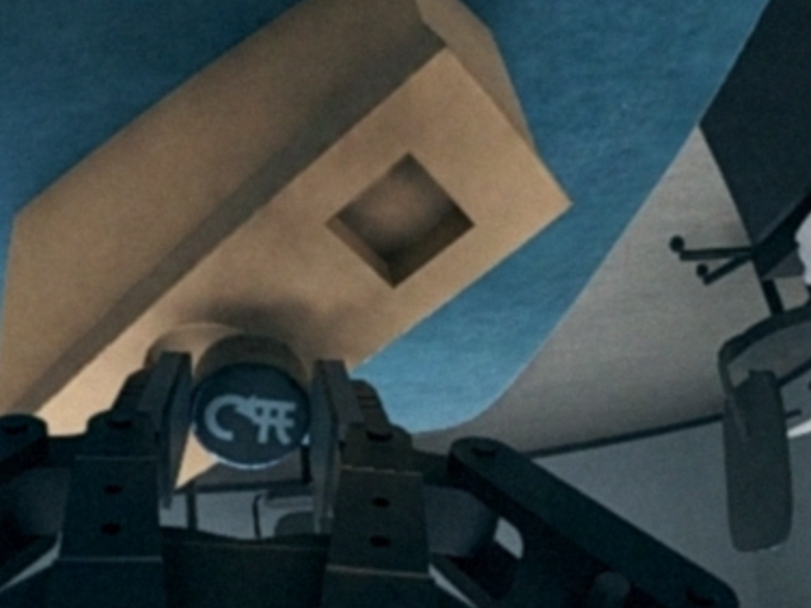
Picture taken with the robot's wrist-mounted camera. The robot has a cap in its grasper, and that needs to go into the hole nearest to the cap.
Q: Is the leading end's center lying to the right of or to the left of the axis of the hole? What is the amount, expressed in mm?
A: right, 11 mm
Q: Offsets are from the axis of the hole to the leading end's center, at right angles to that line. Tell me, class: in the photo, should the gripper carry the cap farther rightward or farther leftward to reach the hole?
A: It should carry it farther leftward.
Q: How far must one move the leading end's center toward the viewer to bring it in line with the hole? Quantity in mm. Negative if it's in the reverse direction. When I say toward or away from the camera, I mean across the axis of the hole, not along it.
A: -3
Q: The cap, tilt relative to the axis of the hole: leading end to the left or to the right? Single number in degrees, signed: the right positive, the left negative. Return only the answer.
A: 0.9
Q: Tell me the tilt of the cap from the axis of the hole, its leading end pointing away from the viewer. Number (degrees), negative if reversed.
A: 16.8
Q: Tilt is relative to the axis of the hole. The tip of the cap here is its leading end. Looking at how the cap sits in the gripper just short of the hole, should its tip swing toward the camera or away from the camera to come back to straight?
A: Its tip should swing 16.8° toward the camera.
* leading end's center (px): [251, 384]
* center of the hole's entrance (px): [209, 375]
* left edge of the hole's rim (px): [142, 369]
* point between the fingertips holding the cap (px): [250, 403]
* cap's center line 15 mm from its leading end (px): [249, 411]
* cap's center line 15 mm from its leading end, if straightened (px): [249, 425]
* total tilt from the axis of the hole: 16.8°
